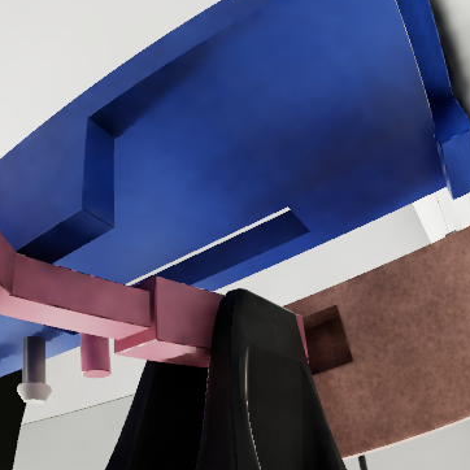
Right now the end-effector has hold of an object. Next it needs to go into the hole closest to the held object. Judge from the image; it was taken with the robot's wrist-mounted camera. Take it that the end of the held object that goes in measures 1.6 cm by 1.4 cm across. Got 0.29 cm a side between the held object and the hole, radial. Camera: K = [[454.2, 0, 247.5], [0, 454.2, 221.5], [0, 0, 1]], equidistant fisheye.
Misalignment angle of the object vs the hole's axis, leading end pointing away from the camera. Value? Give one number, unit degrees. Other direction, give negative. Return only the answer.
-10

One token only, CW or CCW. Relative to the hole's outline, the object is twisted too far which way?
CW

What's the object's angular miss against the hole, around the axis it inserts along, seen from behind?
7 degrees clockwise

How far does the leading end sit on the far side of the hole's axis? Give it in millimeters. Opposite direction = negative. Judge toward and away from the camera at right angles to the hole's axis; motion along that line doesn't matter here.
+2

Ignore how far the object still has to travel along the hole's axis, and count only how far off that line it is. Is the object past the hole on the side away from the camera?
Yes

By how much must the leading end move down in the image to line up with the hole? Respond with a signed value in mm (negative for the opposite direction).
-4

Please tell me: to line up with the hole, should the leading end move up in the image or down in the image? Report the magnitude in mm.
Up, 4 mm

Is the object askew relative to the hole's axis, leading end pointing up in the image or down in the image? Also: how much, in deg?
Up, 10°

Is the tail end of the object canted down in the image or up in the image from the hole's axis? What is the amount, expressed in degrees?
Down, 10°

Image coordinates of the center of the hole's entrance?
(313, 343)

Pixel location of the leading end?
(283, 345)

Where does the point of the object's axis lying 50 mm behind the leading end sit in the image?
(140, 317)

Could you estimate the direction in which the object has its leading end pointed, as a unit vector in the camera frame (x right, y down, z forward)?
[0.67, 0.30, 0.68]

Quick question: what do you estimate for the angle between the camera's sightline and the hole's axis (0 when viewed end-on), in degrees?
24°

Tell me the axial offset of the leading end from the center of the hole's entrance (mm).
15 mm

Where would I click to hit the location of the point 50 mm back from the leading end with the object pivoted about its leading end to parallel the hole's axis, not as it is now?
(180, 296)

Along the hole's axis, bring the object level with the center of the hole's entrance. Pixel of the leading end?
(303, 354)
